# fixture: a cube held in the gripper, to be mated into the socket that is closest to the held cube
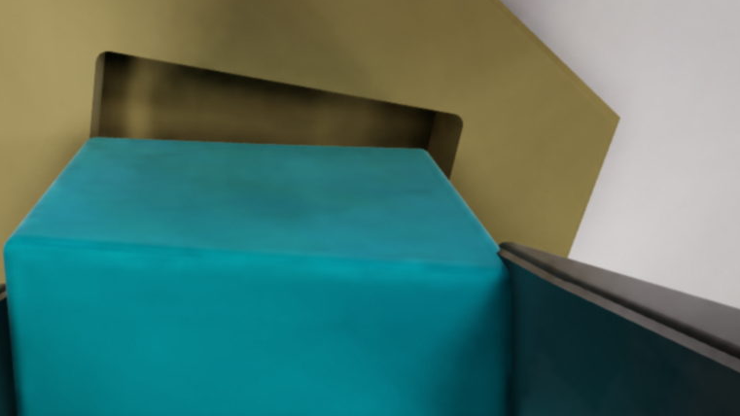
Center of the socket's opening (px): (260, 235)
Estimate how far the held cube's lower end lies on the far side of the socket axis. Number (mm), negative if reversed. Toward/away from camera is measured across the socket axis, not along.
4.5
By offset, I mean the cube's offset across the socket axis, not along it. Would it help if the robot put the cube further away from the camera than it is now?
No
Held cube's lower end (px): (258, 284)
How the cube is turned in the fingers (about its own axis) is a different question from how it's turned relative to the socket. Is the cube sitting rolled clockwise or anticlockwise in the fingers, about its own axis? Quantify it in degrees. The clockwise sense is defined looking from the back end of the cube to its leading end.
Clockwise, 8 degrees
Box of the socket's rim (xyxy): [58, 49, 479, 390]
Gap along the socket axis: 4.8 mm
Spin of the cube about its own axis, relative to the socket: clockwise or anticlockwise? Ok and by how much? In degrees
Anticlockwise, 8 degrees
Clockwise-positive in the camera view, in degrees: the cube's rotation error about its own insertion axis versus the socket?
-8°
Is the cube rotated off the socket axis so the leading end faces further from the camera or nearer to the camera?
Further
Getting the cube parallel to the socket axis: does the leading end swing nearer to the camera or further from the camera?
Nearer
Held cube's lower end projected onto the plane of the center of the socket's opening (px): (256, 265)
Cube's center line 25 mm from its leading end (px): (267, 383)
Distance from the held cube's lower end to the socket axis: 4.6 mm
